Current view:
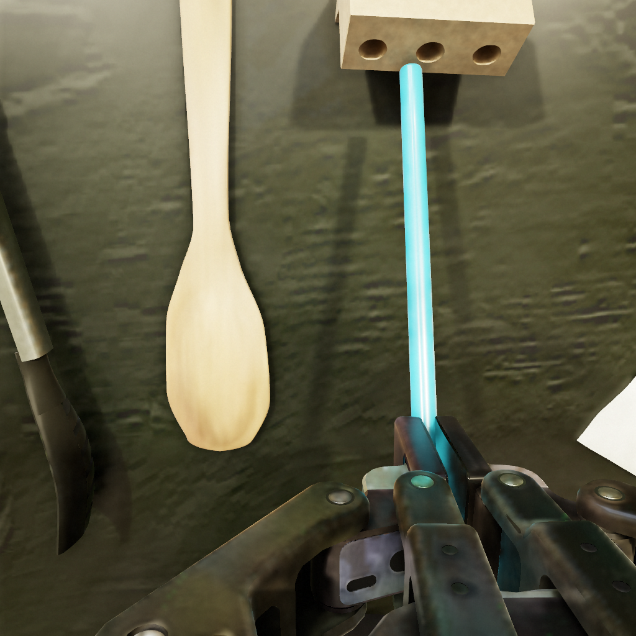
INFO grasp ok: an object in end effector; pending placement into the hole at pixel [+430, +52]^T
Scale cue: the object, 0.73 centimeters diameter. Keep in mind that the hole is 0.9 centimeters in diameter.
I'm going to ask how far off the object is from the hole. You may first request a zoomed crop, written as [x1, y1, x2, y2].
[340, 20, 480, 160]
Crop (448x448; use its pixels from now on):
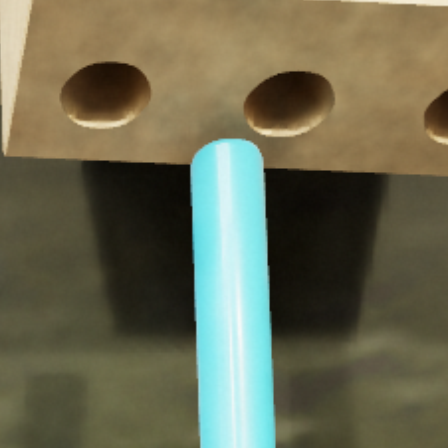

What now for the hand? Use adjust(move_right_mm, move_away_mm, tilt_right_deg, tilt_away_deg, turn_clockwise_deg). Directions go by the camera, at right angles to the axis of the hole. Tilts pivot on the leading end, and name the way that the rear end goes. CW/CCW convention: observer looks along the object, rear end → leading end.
adjust(6.5, -3.1, 2, -6, 0)
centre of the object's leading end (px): x=226, y=155
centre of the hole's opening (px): x=289, y=104
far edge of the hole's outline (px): x=290, y=136
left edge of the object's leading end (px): x=190, y=160
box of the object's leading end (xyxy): [190, 133, 263, 176]
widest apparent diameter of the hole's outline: 92 px
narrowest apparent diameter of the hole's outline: 63 px
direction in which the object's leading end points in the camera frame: [-0.01, -0.98, 0.18]
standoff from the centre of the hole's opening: 2 mm
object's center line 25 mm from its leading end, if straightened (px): x=242, y=368
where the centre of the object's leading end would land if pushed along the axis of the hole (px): x=225, y=136
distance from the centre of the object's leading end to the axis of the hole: 7 mm
